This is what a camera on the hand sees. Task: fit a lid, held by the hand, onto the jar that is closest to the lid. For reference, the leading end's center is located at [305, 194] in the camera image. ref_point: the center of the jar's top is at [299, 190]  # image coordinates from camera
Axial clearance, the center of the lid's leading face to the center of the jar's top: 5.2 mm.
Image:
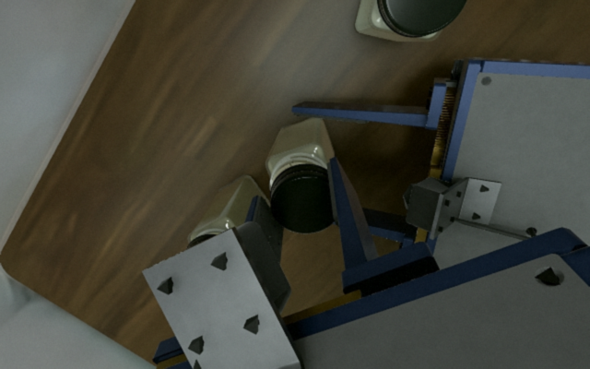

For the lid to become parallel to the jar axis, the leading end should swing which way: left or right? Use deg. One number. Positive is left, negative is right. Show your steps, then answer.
Leading end at [305, 194]
10 mm back along its center line: [306, 204]
If it were straight, that would be at [304, 202]
The difference has a component of 1.7 px right
At about 1.79 px/mm, that's 1.7 / 1.79 = 0.9 mm
Its rear end leans asin(0.9 / 10) = 5° that way, so its leading end points left
Final answer: -5
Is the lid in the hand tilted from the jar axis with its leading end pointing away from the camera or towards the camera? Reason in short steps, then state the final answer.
If it were straight, the lid would be seen about 26° from end-on
It's seen about 33° from end-on
Its rear end leans 33 - 26 = 7° away from the camera, so its leading end points towards the camera
Final answer: towards
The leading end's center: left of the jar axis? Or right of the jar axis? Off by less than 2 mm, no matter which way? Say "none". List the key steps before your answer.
Leading end at [305, 194], jar at [299, 190]
Gap along the axis ≈ 5.2 mm
Pushed straight on, it lands at [306, 190]
Its miss has a component of 6.4 px right
Scale that way ≈ 1.66 px/mm
Offset = 6.4 / 1.66 = 3.9 mm
Final answer: right
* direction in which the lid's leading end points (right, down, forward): [0.00, -0.52, 0.85]
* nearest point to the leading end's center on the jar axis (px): [299, 193]
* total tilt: 9°
